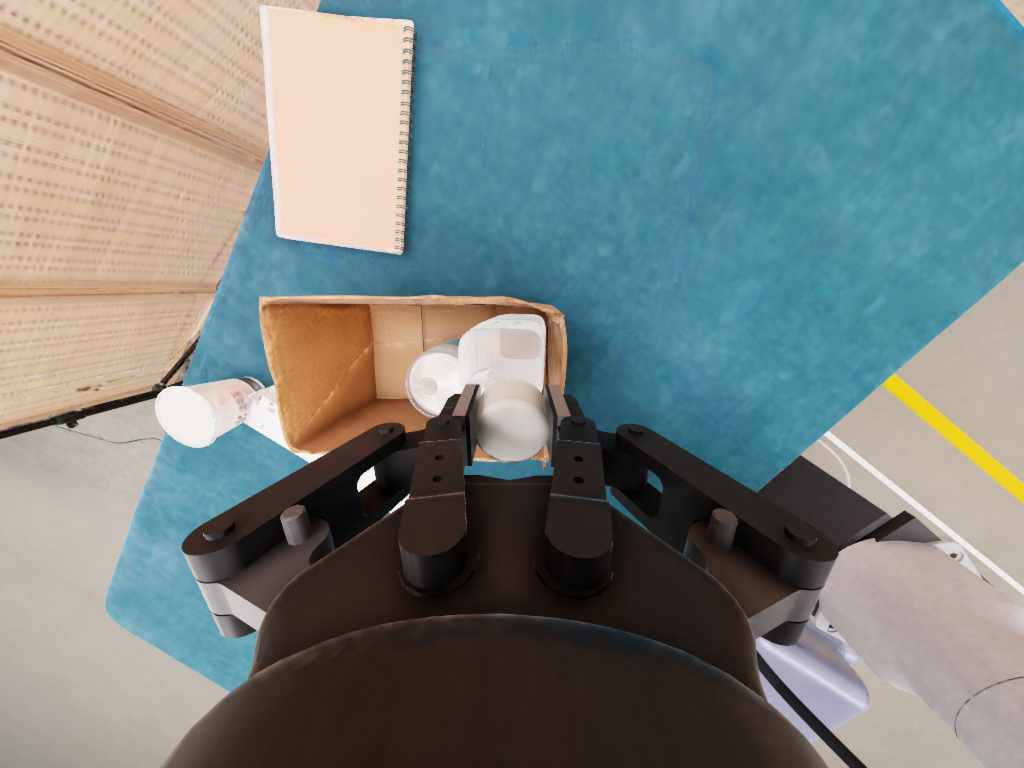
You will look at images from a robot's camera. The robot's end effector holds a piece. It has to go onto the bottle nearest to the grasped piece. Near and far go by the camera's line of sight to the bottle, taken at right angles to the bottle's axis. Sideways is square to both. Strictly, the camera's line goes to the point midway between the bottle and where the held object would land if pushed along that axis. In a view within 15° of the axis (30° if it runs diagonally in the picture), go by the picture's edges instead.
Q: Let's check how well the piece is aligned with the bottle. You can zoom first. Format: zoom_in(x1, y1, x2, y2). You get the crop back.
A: zoom_in(410, 290, 600, 480)
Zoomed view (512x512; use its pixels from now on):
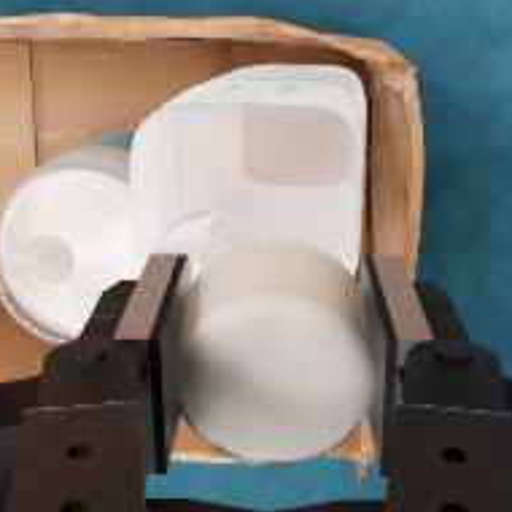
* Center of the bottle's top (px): (205, 299)
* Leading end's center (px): (275, 321)
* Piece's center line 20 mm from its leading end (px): (273, 386)
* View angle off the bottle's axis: 22°
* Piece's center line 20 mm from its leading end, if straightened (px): (260, 367)
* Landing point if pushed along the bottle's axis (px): (283, 296)
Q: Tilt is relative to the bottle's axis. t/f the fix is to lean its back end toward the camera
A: true
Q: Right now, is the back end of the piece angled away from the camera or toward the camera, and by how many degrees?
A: Away from the camera, 6 degrees
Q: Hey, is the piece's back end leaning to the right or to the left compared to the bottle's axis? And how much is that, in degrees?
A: Right, 9°
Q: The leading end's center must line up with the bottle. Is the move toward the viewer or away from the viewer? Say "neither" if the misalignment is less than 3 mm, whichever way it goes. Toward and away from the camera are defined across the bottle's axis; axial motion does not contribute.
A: Away
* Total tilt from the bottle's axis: 11°
